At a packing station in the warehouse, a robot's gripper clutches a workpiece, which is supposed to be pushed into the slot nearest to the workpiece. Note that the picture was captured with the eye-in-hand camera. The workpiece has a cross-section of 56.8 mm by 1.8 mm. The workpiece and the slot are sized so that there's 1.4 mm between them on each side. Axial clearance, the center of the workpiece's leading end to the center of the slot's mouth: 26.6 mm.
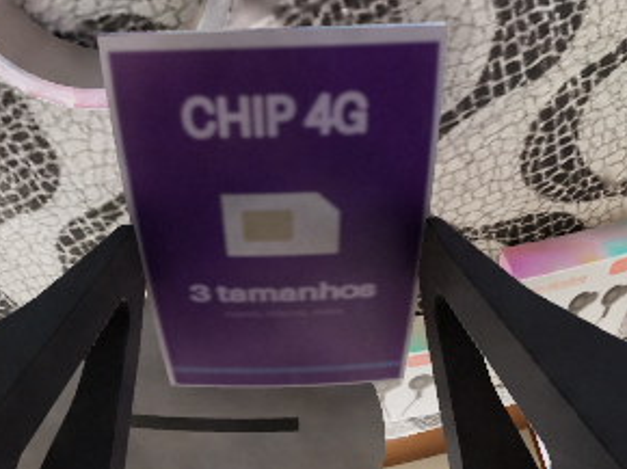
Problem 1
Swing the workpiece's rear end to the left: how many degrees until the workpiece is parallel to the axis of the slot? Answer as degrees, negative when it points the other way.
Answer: 1

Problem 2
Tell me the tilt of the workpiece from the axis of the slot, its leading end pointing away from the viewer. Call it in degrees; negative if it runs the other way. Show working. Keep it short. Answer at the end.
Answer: If it were straight, the workpiece would be seen about 31° from end-on
It's seen about 35° from end-on
Its rear end leans 35 - 31 = 4° away from the viewer, so its leading end points toward the viewer
Final answer: -4

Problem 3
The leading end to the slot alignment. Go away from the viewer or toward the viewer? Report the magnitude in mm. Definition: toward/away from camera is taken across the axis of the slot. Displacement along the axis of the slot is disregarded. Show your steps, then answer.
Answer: Leading end at (287, 384), slot at (192, 424)
Gap along the axis ≈ 26.6 mm
Pushed straight in, it lands at (289, 429)
Its miss has a component of 21.1 px toward the viewer
Scale that way ≈ 2.97 px/mm
Offset = 21.1 / 2.97 = 7.1 mm
Final answer: Away, 7.1 mm

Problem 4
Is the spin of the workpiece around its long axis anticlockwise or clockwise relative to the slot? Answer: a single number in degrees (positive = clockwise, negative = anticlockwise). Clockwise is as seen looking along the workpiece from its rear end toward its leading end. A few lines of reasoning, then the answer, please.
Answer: Across its leading end, its midline runs from (172, 382) to (402, 376)
Matched to the slot, that would run from (172, 383) to (401, 376)
So it's rolled about 0°
Final answer: 0

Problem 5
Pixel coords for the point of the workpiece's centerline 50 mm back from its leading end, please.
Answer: (279, 234)

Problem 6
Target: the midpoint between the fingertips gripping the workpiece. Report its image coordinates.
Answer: (280, 247)

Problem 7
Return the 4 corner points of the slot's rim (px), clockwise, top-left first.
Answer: (92, 410), (298, 417), (299, 431), (89, 423)

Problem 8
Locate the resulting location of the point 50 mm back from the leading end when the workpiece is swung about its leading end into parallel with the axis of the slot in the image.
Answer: (278, 247)

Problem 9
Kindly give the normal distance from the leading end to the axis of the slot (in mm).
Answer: 27.3 mm
